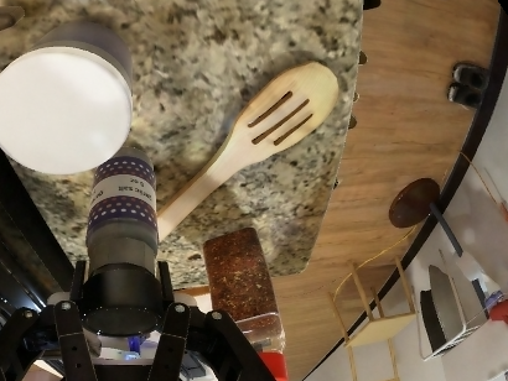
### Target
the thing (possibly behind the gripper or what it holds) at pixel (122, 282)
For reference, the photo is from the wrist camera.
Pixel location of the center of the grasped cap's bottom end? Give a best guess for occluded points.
[122, 289]

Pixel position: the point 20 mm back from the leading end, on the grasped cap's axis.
[122, 322]

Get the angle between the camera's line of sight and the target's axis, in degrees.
57°

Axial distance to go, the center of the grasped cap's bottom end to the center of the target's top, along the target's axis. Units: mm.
5.8 mm

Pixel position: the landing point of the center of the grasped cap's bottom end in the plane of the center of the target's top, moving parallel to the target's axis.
[123, 280]
